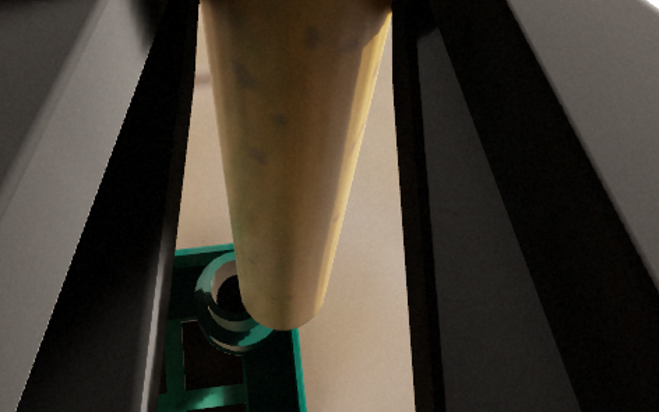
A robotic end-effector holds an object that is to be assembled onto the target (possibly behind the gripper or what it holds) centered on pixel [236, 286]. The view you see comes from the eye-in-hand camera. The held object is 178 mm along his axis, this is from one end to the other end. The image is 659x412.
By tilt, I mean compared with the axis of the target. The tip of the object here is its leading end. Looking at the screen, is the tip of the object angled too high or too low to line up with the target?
Too low
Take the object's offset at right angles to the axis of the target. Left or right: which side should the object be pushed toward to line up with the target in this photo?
left
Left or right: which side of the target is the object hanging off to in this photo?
right
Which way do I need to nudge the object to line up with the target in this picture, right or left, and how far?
Left, 11 mm
